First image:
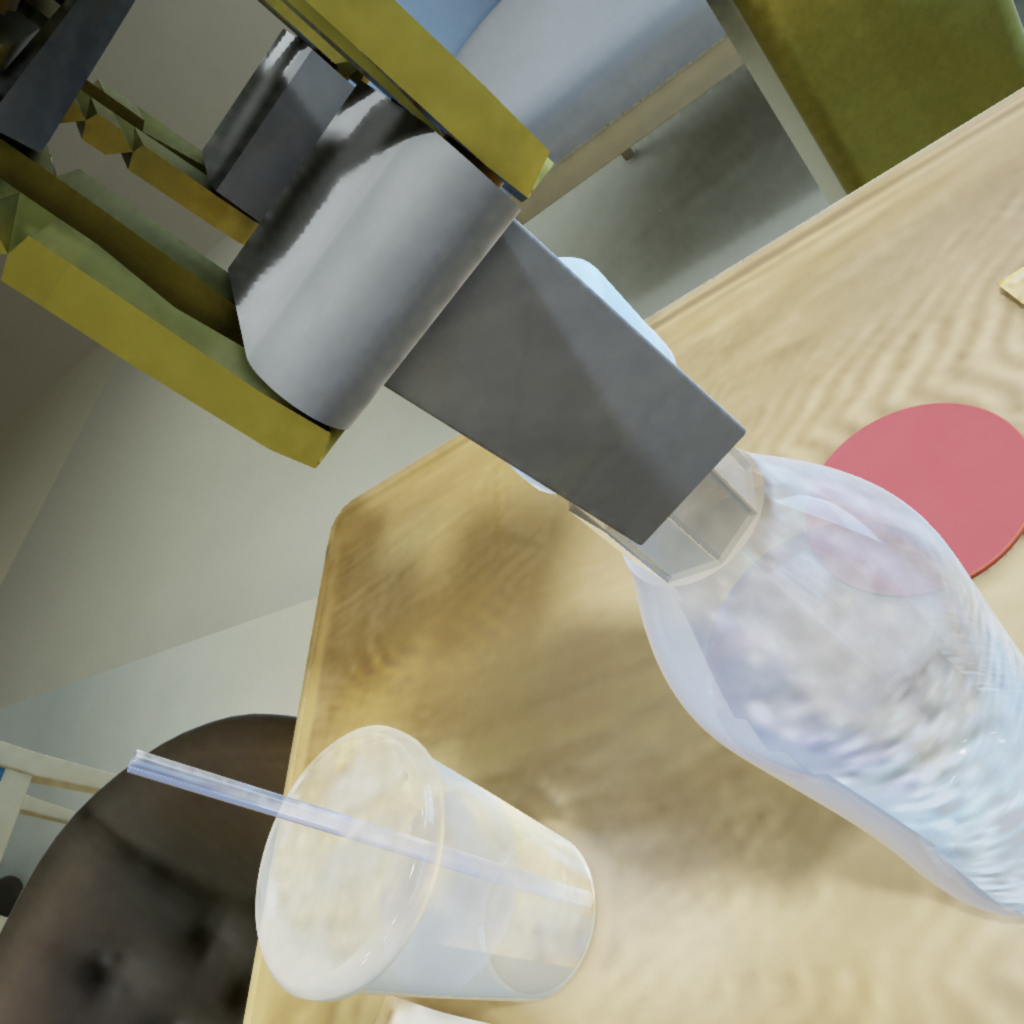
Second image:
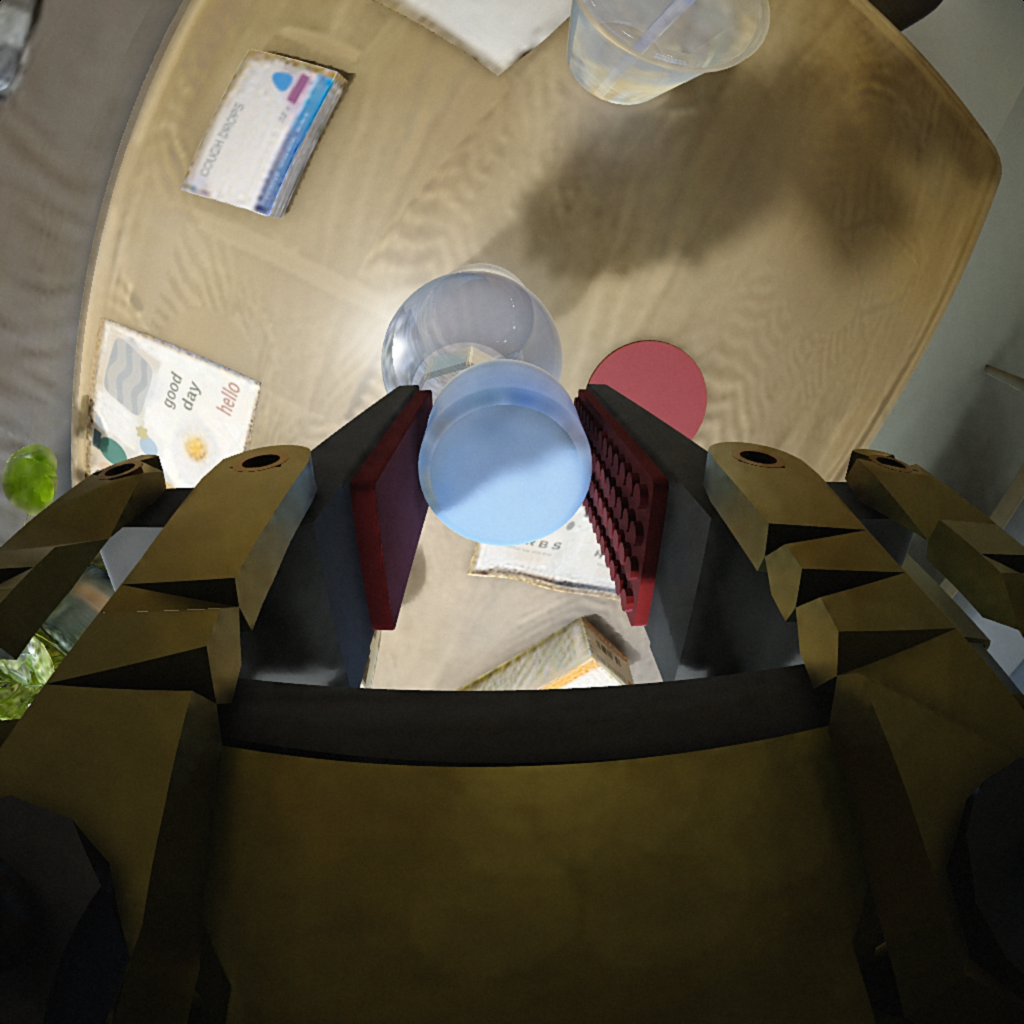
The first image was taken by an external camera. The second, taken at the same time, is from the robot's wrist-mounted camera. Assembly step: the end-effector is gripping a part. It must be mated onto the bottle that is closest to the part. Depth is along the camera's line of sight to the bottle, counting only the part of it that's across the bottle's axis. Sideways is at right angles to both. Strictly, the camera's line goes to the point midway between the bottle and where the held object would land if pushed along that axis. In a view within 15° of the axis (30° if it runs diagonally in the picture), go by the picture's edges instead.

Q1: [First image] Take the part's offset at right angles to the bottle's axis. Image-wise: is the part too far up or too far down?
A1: Too far up

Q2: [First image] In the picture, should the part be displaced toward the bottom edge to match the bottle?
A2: Yes

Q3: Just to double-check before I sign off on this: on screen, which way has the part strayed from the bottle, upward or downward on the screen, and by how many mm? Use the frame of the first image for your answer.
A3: Upward, 1.5 mm

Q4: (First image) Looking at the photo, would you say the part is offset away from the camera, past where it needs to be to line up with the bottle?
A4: Yes
